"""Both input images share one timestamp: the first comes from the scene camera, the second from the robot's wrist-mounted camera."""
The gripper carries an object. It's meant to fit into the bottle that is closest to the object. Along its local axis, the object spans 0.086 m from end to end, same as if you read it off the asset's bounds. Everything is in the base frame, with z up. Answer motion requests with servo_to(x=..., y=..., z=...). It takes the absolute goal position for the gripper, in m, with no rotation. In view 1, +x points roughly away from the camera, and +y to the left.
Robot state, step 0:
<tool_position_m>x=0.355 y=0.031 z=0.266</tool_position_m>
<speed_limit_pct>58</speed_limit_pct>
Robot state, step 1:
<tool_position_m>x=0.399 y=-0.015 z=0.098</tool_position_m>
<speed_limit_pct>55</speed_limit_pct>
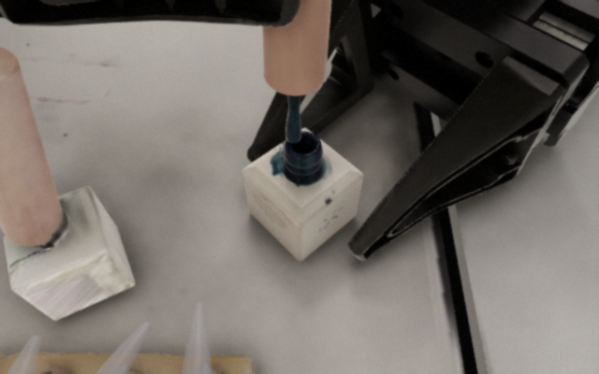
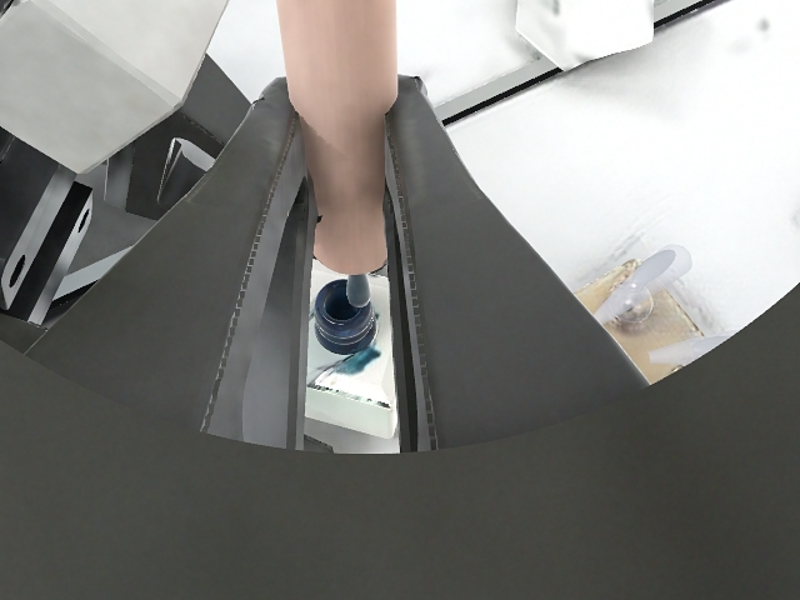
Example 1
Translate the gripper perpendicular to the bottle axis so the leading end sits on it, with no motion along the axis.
servo_to(x=0.402, y=-0.018, z=0.098)
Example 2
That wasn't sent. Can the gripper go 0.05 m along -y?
servo_to(x=0.399, y=-0.065, z=0.098)
